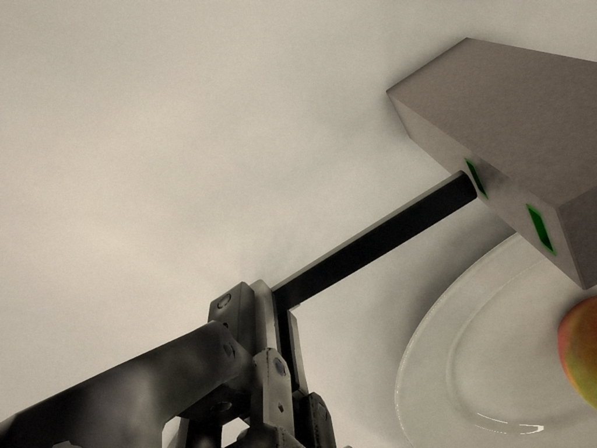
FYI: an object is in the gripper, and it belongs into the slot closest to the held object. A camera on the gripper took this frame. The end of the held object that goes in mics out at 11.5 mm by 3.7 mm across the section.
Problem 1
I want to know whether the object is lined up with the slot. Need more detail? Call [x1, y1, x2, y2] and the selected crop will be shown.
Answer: [350, 110, 500, 260]
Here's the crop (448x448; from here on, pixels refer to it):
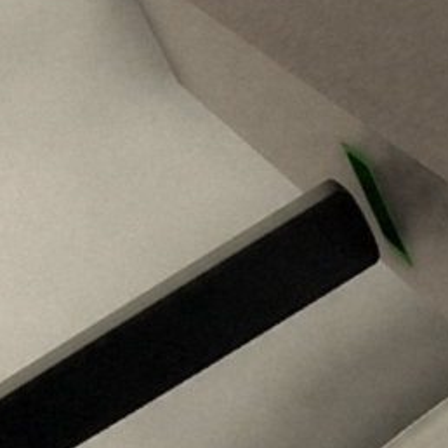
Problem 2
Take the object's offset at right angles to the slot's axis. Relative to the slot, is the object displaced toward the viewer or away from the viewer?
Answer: Away from the viewer
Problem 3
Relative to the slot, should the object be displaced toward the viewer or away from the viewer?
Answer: Toward the viewer
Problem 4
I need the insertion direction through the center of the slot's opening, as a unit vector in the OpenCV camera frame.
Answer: [0.84, -0.52, -0.18]
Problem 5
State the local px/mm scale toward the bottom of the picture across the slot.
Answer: 9.4
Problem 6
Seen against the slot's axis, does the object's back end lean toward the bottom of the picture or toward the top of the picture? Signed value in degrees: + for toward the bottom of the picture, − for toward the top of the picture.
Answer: 0
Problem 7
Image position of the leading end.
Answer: (361, 216)
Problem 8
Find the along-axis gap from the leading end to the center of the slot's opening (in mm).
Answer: 1.7 mm
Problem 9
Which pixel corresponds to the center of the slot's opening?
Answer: (376, 203)
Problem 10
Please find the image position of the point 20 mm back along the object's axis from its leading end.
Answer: (198, 313)
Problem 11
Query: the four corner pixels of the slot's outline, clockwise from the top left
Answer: (345, 149), (367, 166), (408, 257), (385, 238)
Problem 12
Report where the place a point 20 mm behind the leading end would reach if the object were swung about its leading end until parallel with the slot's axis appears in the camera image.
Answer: (197, 312)
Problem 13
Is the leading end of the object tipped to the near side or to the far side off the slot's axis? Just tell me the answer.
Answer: Near side
